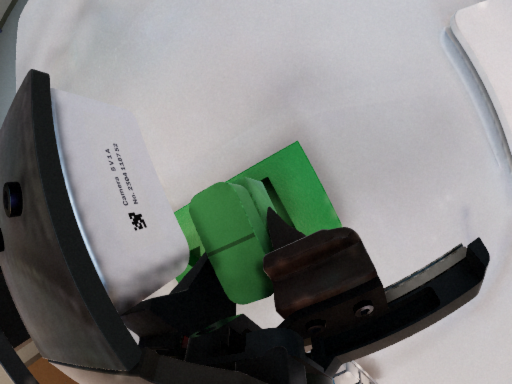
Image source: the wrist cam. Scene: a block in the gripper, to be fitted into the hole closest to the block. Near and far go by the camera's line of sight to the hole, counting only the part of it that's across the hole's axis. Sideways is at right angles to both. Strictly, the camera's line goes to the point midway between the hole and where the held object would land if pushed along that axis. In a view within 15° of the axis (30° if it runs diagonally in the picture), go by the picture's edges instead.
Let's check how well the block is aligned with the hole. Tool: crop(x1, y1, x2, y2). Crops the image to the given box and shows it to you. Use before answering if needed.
crop(200, 110, 370, 280)
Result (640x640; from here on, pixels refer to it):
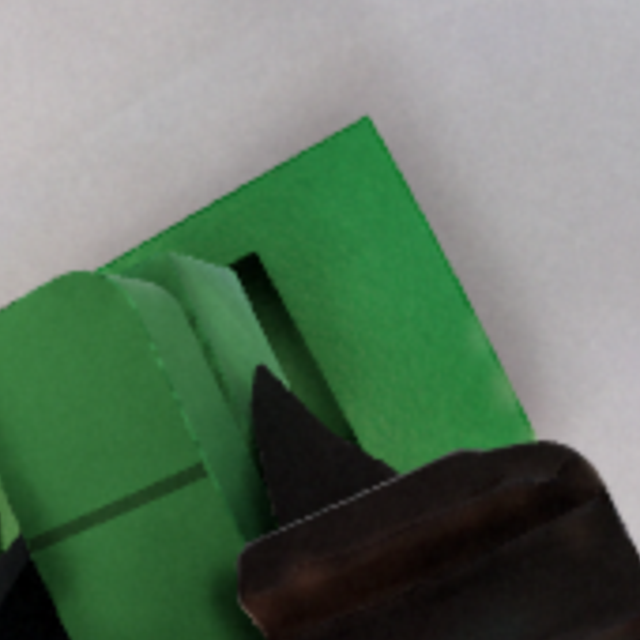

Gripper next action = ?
Tilt the block's back end 9° right and 6° farther from the camera, pivoting on its leading end. Move the block 1.9 mm right and 2.7 mm closer to the camera. Then slide it straight in.
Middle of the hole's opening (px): (261, 423)
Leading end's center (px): (231, 455)
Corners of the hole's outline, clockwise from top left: (121, 323), (255, 249), (400, 519), (266, 580)
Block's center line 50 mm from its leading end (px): (133, 500)
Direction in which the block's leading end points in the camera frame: [0.28, 0.04, 0.96]
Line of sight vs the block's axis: 17°
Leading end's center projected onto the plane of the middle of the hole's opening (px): (247, 429)
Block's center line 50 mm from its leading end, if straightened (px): (163, 564)
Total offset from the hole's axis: 3.3 mm
